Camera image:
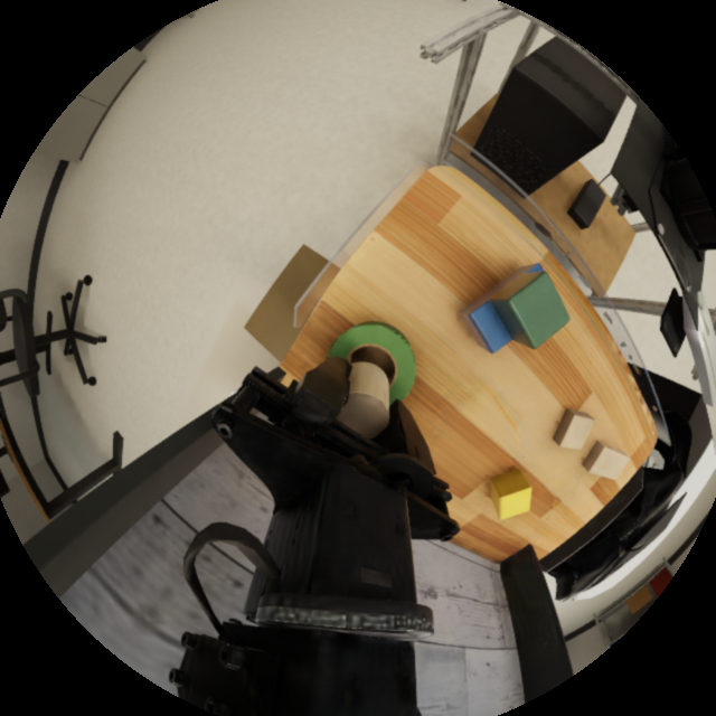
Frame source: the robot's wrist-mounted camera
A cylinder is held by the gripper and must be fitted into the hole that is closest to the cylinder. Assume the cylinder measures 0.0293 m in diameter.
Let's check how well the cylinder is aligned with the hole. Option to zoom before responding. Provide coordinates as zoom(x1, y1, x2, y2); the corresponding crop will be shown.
zoom(290, 340, 410, 460)
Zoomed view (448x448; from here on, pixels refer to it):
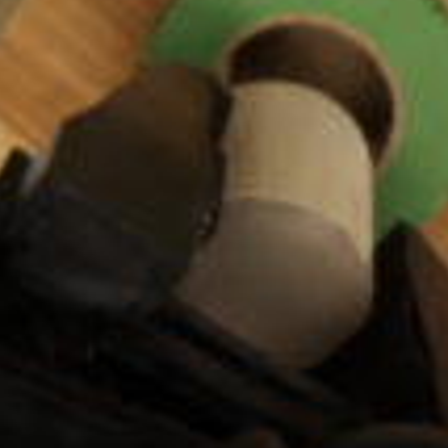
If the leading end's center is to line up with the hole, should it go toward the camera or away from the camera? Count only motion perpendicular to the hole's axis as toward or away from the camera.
toward
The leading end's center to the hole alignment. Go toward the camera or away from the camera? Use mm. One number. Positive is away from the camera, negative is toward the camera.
-4.0
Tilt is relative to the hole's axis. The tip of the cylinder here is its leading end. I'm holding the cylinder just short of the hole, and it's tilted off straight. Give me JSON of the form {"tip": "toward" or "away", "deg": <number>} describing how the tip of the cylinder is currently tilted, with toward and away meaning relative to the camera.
{"tip": "toward", "deg": 11.0}
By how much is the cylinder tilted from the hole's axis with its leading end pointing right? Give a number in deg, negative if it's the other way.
-7.4
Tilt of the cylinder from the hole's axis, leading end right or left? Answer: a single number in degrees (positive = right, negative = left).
-7.4
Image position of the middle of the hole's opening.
(300, 113)
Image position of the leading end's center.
(273, 166)
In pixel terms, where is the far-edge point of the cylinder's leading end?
(243, 239)
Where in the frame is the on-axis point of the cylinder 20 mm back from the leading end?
(263, 244)
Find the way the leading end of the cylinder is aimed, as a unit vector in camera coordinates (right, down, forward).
[0.08, -0.44, 0.90]
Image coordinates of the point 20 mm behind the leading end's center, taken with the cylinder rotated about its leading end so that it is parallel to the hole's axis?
(254, 215)
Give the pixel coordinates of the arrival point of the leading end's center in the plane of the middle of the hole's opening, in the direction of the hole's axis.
(287, 132)
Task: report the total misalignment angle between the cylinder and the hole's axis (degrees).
13.2
